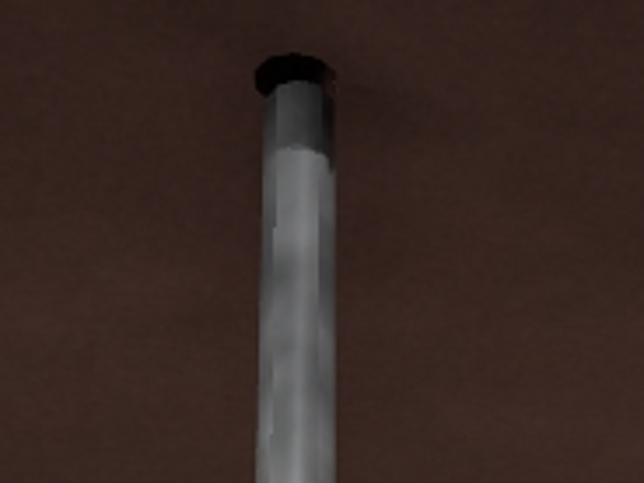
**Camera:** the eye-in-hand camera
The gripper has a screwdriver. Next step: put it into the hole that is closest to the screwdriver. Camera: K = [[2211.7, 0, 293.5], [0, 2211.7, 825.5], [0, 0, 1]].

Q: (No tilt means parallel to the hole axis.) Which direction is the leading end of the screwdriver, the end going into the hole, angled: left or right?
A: left
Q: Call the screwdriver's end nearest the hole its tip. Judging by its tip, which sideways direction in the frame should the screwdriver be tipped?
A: Right
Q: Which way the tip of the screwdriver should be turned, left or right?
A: It should be turned to the right.
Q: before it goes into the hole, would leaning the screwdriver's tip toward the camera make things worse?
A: no
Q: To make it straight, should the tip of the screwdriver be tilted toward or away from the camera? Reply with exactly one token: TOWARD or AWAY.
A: TOWARD
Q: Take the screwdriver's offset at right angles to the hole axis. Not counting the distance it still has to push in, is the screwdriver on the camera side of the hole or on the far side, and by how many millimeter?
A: On the far side, 1 mm.
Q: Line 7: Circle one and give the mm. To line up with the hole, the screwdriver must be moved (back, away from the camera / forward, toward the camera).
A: Forward, toward the camera, 1 mm
